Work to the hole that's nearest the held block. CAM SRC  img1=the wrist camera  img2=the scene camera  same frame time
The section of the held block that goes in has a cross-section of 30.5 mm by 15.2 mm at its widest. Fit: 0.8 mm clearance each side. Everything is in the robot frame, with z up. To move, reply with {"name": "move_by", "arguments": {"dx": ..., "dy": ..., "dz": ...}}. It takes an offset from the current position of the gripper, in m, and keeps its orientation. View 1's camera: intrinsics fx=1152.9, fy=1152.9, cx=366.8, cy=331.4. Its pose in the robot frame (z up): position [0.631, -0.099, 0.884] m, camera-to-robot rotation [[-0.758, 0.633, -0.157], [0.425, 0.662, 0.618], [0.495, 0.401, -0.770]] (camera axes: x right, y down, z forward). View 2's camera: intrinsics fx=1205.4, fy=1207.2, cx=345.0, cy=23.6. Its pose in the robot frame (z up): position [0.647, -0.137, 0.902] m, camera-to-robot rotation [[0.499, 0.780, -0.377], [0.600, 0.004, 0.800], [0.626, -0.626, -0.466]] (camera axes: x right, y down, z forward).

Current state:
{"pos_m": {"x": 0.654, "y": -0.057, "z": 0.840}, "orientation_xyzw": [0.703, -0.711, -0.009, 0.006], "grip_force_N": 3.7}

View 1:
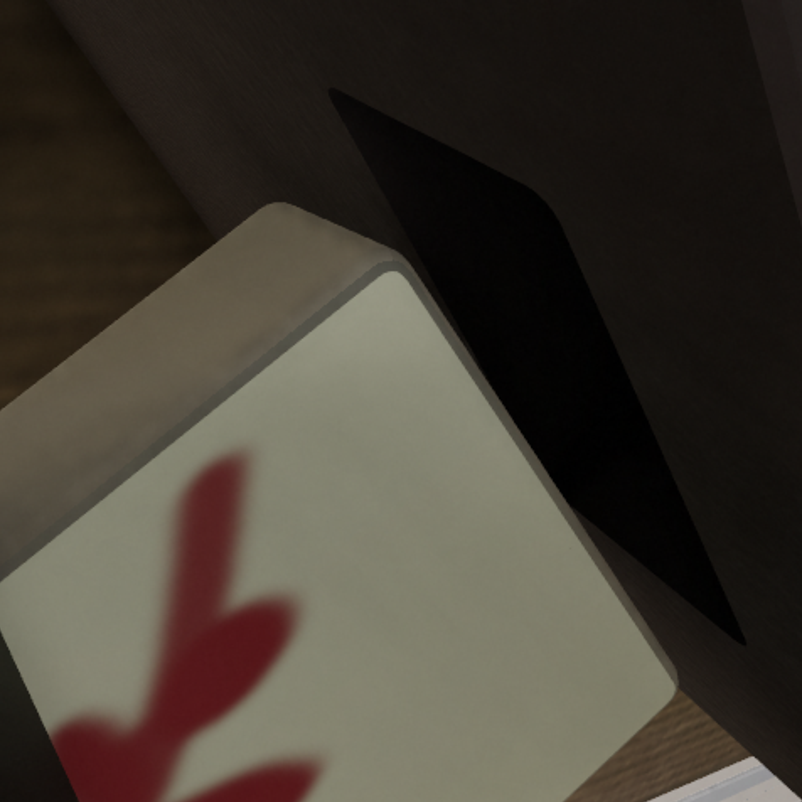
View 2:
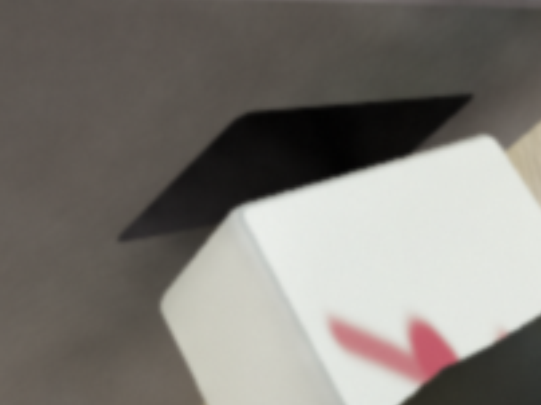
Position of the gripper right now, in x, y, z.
{"x": 0.654, "y": -0.057, "z": 0.840}
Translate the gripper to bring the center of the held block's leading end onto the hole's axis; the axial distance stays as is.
{"name": "move_by", "arguments": {"dx": 0.000, "dy": -0.002, "dz": 0.003}}
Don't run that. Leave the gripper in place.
{"name": "move_by", "arguments": {"dx": 0.000, "dy": 0.000, "dz": 0.000}}
